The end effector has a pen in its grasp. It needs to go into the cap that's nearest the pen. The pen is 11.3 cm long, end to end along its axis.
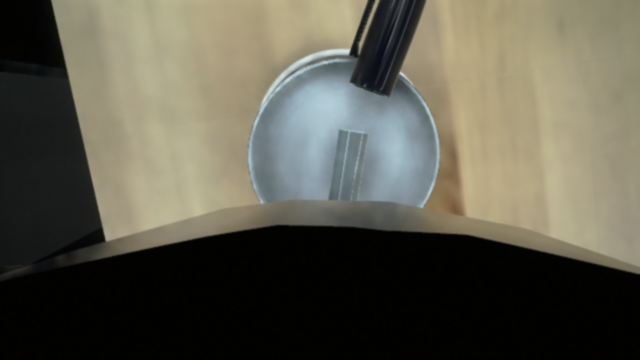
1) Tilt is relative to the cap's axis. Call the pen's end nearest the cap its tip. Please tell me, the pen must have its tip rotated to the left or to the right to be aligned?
To the right.
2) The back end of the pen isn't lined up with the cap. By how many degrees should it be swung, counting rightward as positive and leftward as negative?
-12°
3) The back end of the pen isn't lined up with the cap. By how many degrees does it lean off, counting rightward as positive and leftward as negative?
+12°
